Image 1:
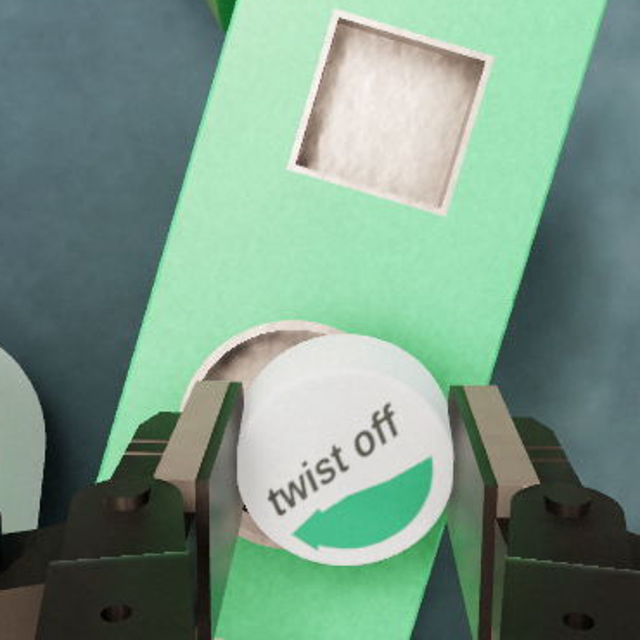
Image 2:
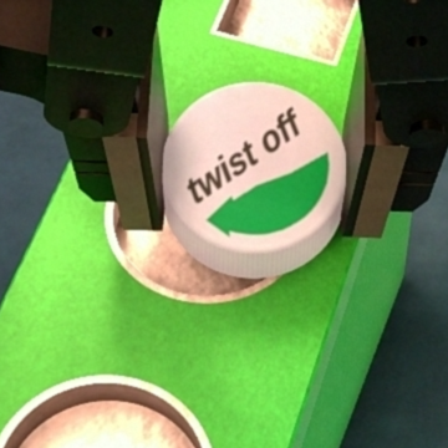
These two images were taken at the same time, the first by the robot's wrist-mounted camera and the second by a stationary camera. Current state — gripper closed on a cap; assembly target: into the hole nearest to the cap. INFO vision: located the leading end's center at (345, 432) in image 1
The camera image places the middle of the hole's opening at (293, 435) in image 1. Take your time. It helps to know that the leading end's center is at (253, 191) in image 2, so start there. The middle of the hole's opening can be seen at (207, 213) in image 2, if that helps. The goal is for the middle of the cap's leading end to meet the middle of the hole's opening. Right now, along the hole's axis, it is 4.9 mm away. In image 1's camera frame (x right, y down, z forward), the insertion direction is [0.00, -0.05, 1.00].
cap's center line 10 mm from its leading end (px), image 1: (345, 463)
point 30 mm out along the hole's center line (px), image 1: (283, 494)
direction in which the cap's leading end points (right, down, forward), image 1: [0.01, -0.26, 0.97]
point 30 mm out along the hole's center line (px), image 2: (205, 112)
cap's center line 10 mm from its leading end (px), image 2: (254, 170)
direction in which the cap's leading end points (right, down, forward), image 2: [0.00, 0.29, 0.96]
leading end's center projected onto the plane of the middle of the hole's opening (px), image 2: (252, 206)
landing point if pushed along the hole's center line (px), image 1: (345, 424)
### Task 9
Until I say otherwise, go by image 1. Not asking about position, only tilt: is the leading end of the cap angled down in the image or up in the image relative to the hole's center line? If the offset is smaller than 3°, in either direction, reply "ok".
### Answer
up
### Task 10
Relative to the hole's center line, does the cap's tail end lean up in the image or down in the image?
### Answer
down
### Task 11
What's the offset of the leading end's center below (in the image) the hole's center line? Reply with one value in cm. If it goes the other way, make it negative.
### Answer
-0.2
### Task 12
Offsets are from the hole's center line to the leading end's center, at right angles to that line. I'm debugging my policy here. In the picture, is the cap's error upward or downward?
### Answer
Upward
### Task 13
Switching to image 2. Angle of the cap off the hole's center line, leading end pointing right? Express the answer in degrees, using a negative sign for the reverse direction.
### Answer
1
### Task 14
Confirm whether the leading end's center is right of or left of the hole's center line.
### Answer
right
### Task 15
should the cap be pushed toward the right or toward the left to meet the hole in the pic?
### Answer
toward the left
